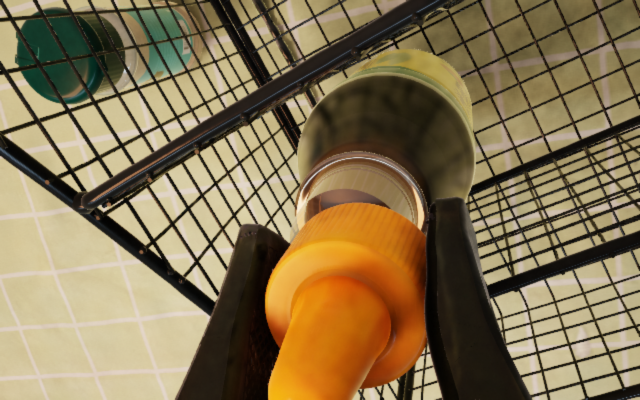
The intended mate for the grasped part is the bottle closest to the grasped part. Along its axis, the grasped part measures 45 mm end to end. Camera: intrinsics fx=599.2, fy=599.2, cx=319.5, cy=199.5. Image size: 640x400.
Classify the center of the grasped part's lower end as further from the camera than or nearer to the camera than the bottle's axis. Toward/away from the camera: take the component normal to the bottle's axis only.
Further
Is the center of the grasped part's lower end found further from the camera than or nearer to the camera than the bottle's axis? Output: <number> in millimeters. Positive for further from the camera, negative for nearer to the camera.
2.0
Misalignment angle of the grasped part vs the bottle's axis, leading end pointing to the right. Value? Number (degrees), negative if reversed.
3.0
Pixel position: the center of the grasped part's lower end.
(363, 274)
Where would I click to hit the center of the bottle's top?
(357, 221)
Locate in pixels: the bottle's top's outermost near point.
(376, 171)
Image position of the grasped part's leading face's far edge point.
(339, 335)
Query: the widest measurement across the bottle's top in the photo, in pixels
112
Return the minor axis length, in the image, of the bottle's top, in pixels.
102
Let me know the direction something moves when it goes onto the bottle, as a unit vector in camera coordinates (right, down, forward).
[0.22, -0.32, 0.92]
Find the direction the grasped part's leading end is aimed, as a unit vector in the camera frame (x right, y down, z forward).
[0.27, -0.31, 0.91]
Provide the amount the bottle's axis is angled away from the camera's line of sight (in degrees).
22.9
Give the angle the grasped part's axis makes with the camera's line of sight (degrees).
27.9
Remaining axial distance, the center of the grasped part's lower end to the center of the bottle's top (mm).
19.9 mm
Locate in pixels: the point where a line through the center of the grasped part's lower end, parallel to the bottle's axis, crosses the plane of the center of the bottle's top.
(376, 237)
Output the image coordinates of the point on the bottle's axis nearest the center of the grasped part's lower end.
(342, 257)
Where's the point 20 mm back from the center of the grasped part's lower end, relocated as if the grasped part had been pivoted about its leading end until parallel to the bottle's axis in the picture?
(346, 325)
